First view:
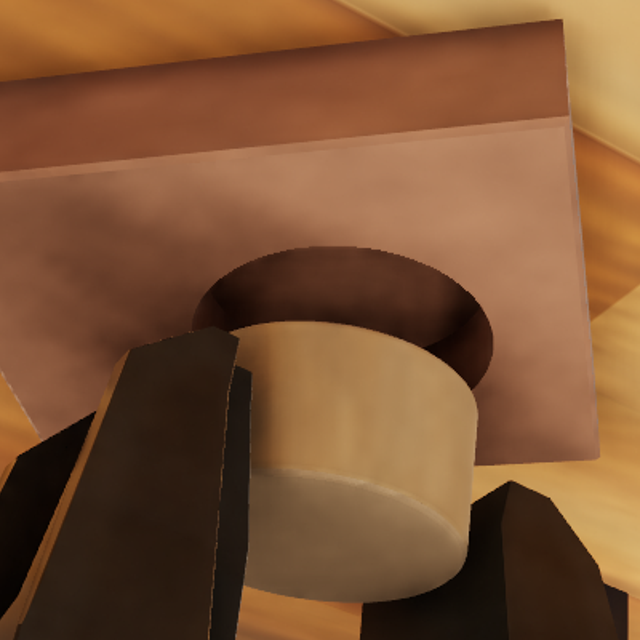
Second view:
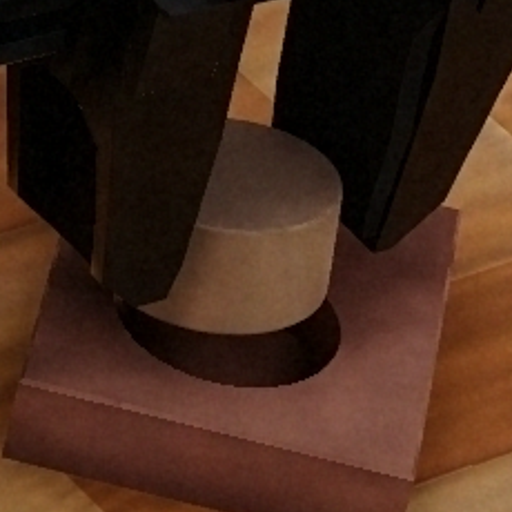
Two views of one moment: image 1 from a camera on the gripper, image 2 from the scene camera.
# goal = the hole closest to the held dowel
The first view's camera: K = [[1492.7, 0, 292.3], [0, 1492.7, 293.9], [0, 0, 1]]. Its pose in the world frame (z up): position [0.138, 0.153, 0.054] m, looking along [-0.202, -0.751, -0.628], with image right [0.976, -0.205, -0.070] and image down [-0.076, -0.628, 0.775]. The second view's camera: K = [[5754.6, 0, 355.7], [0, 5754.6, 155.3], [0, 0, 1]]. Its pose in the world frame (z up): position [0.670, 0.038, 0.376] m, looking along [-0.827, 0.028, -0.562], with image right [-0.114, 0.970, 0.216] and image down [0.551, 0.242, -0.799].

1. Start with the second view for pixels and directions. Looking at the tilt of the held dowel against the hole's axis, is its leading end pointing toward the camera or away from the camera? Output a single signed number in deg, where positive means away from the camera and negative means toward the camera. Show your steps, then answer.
If it were straight, the held dowel would be seen about 54° from end-on
It's seen about 59° from end-on
Its back end leans 59 - 54 = 5° away from the camera, so its leading end points toward the camera
Answer: -5

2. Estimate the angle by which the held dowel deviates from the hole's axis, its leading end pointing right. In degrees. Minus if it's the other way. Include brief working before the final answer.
Leading end at (214, 276)
10 mm back along its center line: (225, 204)
If it were straight, that would be at (231, 210)
The difference has a component of 7.7 px left
At about 8.46 px/mm, that's 7.7 / 8.46 = 0.9 mm
Its back end leans asin(0.9 / 10) = 5° that way, so its leading end points right
Answer: 5

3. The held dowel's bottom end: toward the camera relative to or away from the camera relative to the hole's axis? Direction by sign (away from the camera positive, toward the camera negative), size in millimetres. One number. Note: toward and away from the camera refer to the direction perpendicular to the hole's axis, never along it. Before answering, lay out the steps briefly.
The second view: leading end at (214, 276), hole at (228, 314)
The first view: leading end at (329, 397), hole at (341, 344)
Let g be the gap along the axis, d the offset away from the second view's camera, and s the offset to the right in the second view
s ≈ -2.7 mm
In the second view it looks 4.0 mm out along the axis: 0.81 g + 0.59 d = 4.0
In the first view it looks -0.8 mm across the axis (right is positive): -0.98 d - 0.2 s = -0.8
Solving: g = 3.9 mm, d = 1.4 mm
Answer: 1.4
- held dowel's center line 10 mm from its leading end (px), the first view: (315, 496)
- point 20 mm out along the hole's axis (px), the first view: (329, 536)
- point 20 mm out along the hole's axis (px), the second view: (262, 181)
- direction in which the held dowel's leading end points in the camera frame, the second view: [-0.14, 0.86, 0.49]
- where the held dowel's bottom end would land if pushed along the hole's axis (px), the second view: (208, 302)
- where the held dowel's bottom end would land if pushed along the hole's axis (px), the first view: (332, 363)

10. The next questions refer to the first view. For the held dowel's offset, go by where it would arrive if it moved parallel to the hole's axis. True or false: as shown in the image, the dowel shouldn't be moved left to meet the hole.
True

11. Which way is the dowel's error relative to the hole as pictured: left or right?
Left
